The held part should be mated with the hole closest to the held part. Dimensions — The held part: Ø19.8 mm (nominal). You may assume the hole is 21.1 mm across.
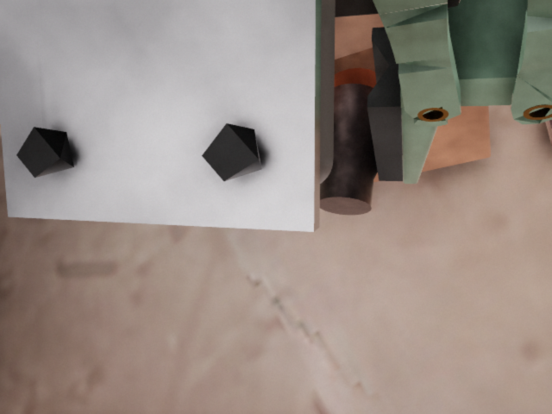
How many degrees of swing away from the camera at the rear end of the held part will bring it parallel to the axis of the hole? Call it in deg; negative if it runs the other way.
-8
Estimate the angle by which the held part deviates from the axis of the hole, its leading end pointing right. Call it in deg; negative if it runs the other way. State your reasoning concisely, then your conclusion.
Leading end at (354, 100)
30 mm back along its center line: (346, 182)
If it were straight, that would be at (362, 176)
The difference has a component of 17.4 px left
At about 3.25 px/mm, that's 17.4 / 3.25 = 5.4 mm
Its rear end leans asin(5.4 / 30) = 10° that way, so its leading end points right
So: 10
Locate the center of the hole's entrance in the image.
(353, 90)
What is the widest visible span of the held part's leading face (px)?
60 px
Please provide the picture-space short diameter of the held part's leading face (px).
32 px
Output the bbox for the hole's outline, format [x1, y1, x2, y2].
[321, 67, 385, 111]
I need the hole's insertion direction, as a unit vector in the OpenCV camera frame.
[-0.01, -0.88, 0.47]
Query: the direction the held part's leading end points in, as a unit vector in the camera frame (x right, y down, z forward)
[0.13, -0.94, 0.31]
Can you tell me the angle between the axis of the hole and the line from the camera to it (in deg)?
49°
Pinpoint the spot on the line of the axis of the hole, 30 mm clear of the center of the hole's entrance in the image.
(361, 165)
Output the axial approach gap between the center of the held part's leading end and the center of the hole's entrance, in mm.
3.7 mm
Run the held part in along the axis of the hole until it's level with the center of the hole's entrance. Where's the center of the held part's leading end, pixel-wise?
(353, 91)
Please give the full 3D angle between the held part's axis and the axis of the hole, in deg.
13°
